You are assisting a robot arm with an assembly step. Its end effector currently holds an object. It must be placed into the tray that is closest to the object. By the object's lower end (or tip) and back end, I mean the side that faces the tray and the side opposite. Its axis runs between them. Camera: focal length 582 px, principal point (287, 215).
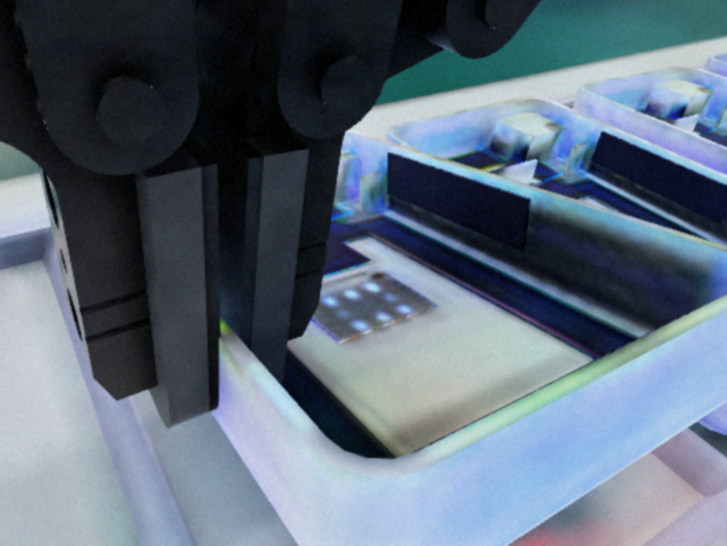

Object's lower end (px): (339, 297)

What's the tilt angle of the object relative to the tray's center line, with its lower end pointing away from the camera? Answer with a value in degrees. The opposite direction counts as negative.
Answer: -11

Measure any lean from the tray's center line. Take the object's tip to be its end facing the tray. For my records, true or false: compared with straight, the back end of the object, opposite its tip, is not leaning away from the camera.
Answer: False
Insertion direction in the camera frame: [-0.04, 0.84, 0.54]
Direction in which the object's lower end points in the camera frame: [0.05, 0.93, 0.37]
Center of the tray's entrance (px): (326, 328)
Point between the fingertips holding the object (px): (195, 322)
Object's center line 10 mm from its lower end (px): (338, 248)
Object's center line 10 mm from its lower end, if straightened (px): (344, 254)
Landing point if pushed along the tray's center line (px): (334, 341)

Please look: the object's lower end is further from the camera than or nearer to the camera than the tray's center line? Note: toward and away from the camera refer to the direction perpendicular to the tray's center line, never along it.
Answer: Nearer

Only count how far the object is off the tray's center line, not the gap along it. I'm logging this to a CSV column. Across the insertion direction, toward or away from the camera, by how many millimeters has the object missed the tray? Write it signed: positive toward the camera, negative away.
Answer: 3.4

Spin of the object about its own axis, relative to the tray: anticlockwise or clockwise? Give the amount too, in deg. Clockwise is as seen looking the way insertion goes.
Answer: 0°

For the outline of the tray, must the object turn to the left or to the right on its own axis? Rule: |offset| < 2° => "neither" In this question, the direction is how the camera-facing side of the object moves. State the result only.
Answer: neither

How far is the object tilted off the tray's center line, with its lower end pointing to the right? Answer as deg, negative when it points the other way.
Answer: 7

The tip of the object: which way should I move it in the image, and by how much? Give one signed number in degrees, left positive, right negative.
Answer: 7°
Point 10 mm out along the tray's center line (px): (331, 290)
